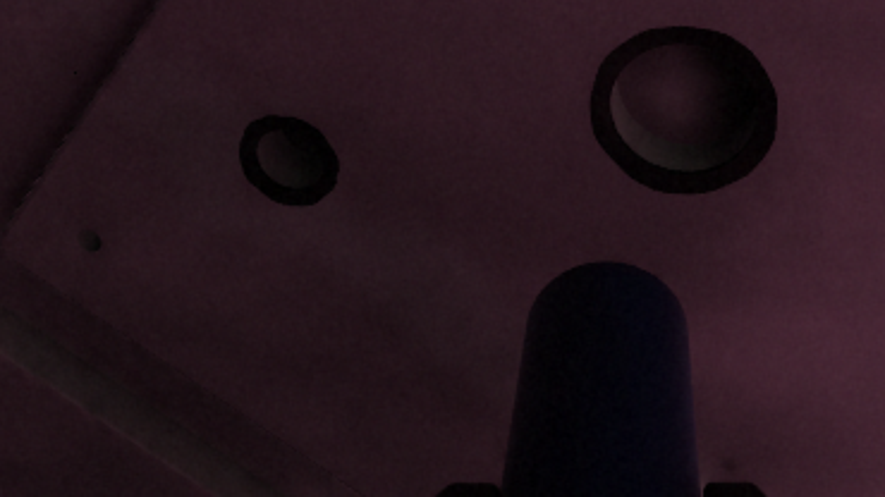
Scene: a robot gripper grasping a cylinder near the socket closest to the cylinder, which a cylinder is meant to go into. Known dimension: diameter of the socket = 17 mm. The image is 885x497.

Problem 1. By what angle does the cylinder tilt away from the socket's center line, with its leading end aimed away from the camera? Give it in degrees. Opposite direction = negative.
+9

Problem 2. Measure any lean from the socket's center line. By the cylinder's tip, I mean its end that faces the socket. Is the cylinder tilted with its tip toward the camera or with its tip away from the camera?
It's tilted 9° with its tip away from the camera.

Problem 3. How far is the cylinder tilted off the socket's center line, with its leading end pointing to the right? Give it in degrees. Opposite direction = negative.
-5

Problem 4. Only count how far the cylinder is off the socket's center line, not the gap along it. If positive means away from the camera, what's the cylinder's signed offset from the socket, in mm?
+10.1 mm

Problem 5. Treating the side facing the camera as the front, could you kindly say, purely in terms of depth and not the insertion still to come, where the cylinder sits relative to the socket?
Behind it
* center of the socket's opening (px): (682, 110)
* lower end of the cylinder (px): (607, 333)
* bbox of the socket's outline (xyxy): [609, 44, 757, 174]
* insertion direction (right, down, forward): [0.14, -0.38, 0.91]
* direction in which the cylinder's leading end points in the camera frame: [0.02, -0.25, 0.97]
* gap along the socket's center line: 29.4 mm
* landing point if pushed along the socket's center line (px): (640, 178)
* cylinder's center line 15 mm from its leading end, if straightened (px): (584, 438)
